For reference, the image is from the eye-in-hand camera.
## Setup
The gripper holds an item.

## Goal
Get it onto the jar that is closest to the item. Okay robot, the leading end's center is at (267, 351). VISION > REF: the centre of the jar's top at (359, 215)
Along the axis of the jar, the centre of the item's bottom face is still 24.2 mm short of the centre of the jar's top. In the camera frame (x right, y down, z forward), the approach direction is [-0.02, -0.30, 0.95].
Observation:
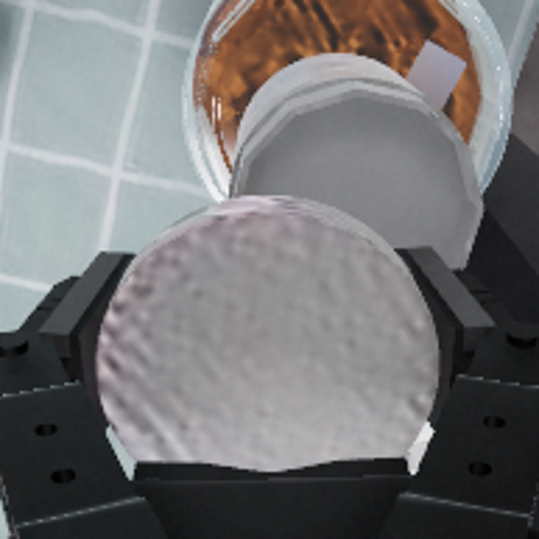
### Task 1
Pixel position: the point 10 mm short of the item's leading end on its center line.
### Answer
(268, 378)
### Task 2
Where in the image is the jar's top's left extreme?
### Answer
(232, 239)
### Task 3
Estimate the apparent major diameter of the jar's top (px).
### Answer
254 px
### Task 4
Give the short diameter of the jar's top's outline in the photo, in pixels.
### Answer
232 px
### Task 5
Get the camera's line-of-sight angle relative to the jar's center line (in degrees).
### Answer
22 deg
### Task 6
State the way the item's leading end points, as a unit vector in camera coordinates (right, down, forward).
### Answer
[-0.01, -0.22, 0.97]
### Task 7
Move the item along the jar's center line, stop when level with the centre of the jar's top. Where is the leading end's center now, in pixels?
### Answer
(264, 289)
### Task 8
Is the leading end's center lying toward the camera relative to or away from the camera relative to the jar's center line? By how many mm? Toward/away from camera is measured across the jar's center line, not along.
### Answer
Away, 11 mm
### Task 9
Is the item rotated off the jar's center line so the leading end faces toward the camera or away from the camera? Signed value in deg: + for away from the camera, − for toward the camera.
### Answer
5
